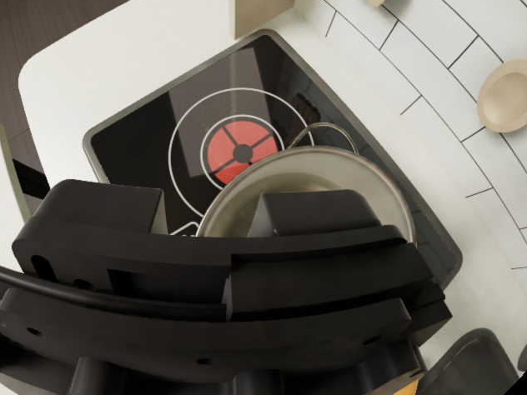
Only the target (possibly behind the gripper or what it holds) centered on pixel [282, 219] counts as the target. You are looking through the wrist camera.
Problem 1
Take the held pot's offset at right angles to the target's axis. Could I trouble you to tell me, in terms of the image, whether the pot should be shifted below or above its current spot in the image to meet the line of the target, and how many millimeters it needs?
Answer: Above, 25.0 mm
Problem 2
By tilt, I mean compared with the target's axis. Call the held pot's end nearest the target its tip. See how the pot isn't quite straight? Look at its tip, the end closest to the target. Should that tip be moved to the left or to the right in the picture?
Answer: Right
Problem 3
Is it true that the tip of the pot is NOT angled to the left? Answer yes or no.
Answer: no
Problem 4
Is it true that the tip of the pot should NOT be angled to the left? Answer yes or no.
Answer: yes
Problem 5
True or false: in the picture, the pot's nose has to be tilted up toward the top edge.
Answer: False
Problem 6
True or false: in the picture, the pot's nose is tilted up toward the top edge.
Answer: True
